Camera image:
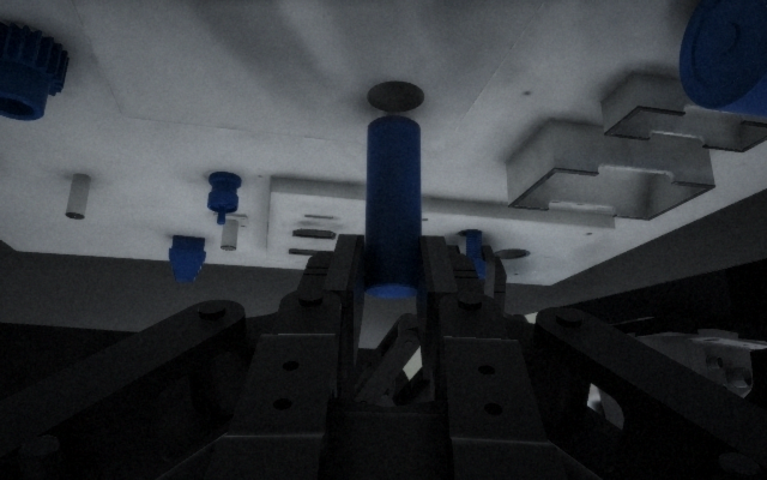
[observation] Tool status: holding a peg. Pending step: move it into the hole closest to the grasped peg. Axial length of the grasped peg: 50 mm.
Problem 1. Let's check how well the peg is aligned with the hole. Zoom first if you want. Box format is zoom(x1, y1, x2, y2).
zoom(240, 0, 590, 350)
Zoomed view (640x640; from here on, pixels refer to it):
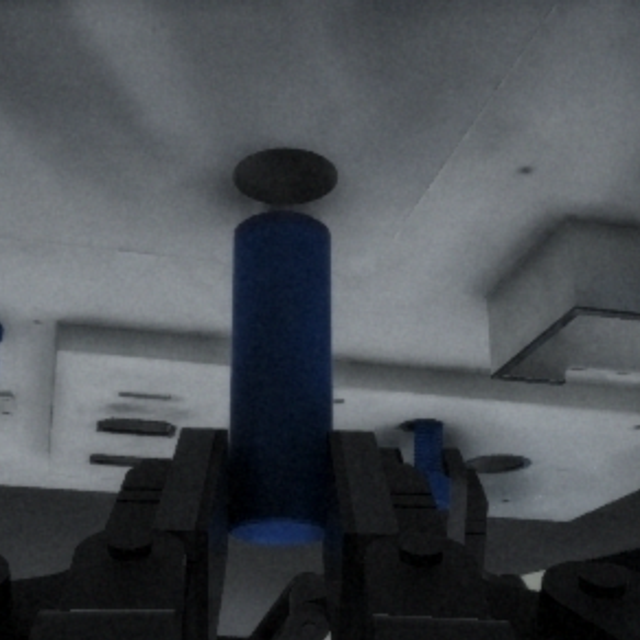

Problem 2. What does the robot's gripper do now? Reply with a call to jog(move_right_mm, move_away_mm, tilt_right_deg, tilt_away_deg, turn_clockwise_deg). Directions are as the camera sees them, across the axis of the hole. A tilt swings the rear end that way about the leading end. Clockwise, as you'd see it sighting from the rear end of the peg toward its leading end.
jog(0.5, -5.8, 0, 0, 0)

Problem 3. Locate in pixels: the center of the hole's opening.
(285, 178)

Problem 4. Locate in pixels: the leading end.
(282, 234)

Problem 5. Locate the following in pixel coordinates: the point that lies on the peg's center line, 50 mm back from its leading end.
(278, 532)

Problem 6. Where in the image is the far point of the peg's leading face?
(282, 256)

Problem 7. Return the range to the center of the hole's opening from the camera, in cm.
17.4 cm

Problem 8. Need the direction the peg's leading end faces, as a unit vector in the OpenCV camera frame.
[0.02, -0.95, 0.30]

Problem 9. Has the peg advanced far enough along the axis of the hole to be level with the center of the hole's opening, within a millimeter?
No

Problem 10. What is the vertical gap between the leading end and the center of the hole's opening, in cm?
0.7 cm

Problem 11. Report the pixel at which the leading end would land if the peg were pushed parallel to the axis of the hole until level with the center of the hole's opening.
(282, 197)
